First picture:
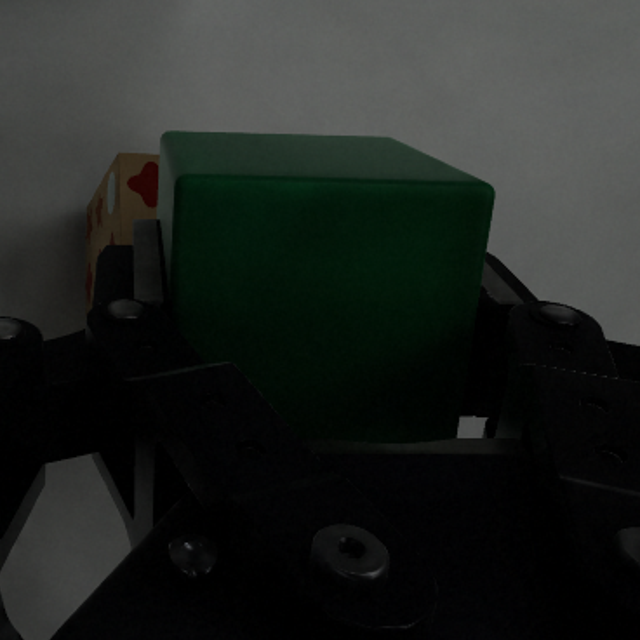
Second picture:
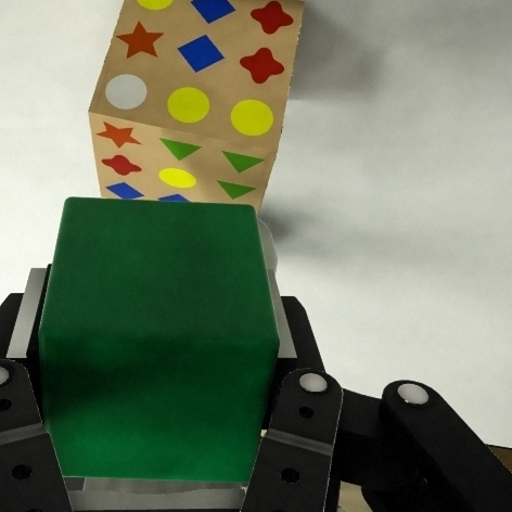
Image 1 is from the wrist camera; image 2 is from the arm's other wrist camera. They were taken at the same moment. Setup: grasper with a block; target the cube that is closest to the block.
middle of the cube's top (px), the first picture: (220, 253)
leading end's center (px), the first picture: (268, 245)
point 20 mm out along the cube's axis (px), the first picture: (248, 234)
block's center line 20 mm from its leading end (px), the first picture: (286, 273)
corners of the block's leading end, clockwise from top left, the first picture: (160, 129), (394, 135), (367, 351), (151, 346)
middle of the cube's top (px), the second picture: (178, 177)
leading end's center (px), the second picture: (155, 270)
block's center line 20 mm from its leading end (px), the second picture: (155, 321)
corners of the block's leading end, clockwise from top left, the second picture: (64, 193), (255, 201), (234, 336), (69, 330)
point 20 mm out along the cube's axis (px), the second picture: (163, 236)
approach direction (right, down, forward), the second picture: [0.22, -0.88, 0.42]
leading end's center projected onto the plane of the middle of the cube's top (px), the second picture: (180, 169)
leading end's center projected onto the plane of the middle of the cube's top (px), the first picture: (219, 273)
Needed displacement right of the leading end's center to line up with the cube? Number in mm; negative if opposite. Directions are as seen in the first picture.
0
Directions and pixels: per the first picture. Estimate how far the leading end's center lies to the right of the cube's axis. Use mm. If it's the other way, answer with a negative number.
0
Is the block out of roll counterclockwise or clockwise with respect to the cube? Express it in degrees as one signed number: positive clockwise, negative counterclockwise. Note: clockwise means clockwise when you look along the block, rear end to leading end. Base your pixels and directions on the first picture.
-1.0
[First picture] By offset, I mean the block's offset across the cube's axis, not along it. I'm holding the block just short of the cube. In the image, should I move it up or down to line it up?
up
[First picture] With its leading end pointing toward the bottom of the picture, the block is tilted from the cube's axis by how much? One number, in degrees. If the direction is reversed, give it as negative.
-29.9
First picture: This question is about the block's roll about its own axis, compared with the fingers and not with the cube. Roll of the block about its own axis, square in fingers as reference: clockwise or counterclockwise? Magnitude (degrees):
1.4 degrees clockwise
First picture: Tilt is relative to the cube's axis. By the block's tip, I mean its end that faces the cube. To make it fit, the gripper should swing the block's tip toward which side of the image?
Left
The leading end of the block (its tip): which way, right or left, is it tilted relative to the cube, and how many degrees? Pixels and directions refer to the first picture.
Right, 10.5°
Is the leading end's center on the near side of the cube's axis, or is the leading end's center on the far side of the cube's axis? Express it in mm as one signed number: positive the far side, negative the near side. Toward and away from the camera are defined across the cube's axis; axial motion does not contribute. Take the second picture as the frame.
-6
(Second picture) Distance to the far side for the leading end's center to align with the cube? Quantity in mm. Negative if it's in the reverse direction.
+6
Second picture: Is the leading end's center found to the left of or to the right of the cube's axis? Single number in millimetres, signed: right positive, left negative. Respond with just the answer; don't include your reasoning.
0
